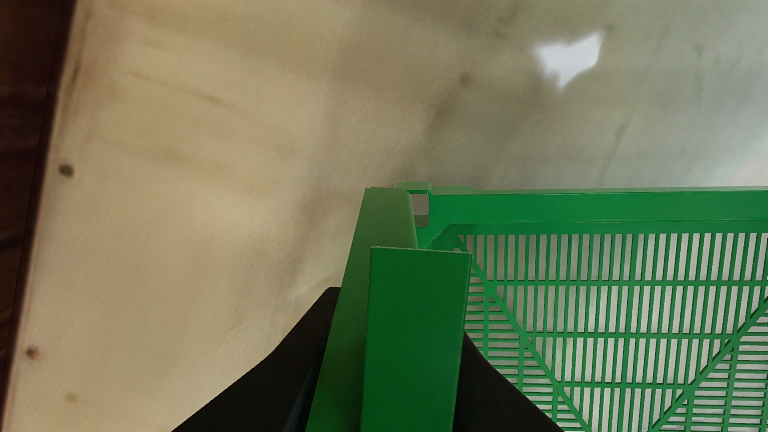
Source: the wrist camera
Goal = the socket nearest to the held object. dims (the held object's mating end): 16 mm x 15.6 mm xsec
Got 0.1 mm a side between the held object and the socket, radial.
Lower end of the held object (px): (387,204)
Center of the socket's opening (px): (411,210)
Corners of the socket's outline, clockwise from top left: (393,193), (428,192), (429,227), (394,227)
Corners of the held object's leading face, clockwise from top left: (370,186), (406,188), (403,223), (368,220)
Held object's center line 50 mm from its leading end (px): (385,241)
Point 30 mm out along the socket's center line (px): (408,225)
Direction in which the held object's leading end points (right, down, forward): [0.02, -0.27, 0.96]

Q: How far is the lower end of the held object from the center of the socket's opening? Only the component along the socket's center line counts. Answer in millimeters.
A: Unclear from nearly end-on: roughly 0 to 15 mm. A side view would help.
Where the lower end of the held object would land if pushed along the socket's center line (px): (389,200)

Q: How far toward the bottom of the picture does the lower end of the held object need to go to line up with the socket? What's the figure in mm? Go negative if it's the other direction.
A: 4.7

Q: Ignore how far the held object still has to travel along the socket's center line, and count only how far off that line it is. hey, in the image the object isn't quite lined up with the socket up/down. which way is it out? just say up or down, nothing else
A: up

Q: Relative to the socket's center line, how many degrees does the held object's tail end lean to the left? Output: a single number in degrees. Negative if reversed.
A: -4

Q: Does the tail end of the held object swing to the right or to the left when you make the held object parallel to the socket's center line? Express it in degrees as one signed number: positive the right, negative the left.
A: -4

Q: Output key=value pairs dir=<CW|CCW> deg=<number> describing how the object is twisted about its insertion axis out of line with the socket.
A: dir=CW deg=6

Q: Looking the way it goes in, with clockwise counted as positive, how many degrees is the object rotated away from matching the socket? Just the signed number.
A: +6

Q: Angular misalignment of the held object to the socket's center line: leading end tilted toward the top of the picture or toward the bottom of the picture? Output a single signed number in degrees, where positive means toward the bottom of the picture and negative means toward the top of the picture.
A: -3

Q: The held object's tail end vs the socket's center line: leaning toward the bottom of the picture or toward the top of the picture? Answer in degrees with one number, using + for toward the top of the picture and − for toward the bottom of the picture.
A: -3
